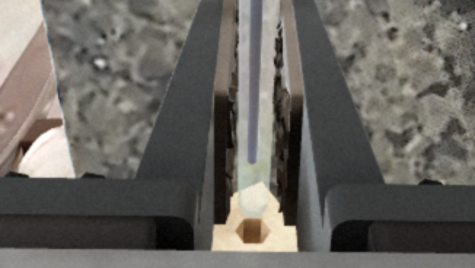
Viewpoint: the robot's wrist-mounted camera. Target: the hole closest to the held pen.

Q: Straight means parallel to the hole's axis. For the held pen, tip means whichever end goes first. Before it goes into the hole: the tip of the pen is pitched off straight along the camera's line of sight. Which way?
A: Away from the lens

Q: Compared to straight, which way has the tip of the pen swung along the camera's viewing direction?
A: Away from the camera

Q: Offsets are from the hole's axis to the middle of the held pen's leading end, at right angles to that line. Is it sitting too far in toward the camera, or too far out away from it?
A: Too far out away from it
